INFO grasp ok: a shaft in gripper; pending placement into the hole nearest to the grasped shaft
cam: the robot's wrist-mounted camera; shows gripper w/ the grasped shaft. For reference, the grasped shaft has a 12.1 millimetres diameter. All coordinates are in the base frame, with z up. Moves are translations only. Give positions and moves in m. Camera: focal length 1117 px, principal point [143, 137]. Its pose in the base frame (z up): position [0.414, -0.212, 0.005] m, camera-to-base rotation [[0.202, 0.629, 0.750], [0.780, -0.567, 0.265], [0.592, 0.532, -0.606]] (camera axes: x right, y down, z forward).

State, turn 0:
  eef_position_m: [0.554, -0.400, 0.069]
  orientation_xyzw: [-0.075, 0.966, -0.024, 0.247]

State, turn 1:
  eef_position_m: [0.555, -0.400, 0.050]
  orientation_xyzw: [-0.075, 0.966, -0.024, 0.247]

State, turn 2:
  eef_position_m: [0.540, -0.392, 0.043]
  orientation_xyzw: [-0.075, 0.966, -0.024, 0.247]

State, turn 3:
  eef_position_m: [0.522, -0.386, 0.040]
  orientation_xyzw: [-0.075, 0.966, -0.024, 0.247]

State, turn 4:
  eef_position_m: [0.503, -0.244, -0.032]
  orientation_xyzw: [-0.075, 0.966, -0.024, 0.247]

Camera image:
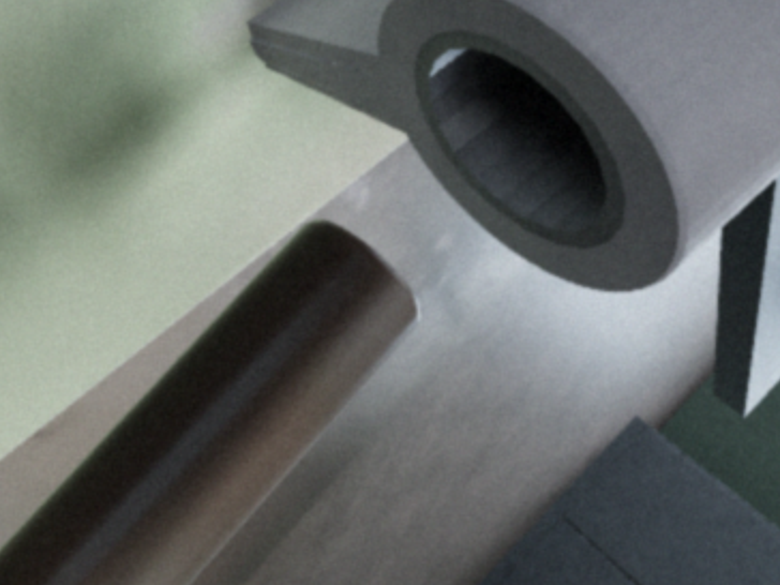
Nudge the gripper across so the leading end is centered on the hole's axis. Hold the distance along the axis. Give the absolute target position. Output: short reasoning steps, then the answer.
Now at [0.503, -0.244, -0.032]
Move by [-0.006, 0.000, 0.002]
x: 0.503 - 0.006 = 0.497
y: -0.244 + 0.000 = -0.244
z: -0.032 + 0.002 = -0.030
=> [0.497, -0.244, -0.030]
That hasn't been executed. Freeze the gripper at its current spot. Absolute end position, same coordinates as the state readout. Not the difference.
[0.503, -0.244, -0.032]
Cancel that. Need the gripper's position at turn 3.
[0.522, -0.386, 0.040]
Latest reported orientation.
[-0.075, 0.966, -0.024, 0.247]
